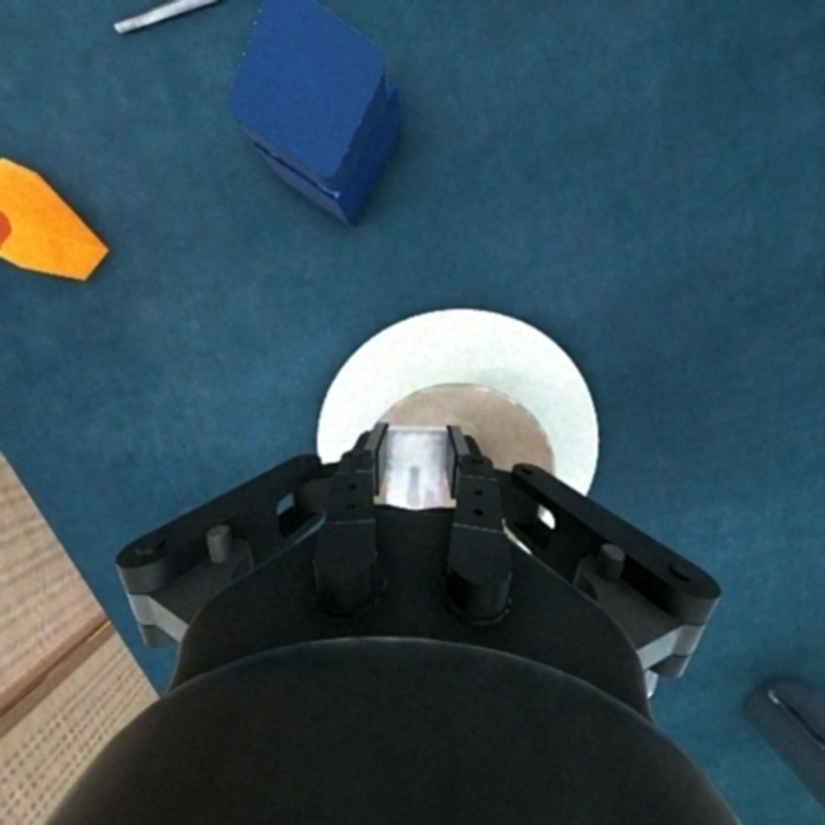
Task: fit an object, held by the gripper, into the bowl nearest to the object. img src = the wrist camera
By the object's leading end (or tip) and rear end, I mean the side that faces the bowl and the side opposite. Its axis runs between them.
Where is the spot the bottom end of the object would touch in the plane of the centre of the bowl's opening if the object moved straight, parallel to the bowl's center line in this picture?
(416, 466)
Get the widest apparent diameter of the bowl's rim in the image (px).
190 px
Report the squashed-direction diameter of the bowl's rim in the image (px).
172 px
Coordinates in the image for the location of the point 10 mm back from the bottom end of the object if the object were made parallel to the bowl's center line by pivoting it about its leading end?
(414, 483)
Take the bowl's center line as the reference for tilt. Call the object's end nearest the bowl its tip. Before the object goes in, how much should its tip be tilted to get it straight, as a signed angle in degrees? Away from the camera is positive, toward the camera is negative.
-5°
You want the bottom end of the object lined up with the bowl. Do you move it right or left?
Right
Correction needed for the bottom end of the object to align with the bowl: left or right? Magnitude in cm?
Right, 2.29 cm
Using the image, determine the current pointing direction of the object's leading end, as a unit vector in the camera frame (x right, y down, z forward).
[0.03, -0.15, 0.99]
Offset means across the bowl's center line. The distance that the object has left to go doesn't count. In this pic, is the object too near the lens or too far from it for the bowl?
Too near
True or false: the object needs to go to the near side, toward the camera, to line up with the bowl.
False
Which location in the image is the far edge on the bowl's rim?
(460, 562)
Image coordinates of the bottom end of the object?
(415, 475)
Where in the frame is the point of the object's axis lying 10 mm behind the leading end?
(415, 482)
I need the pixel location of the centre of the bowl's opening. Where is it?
(455, 481)
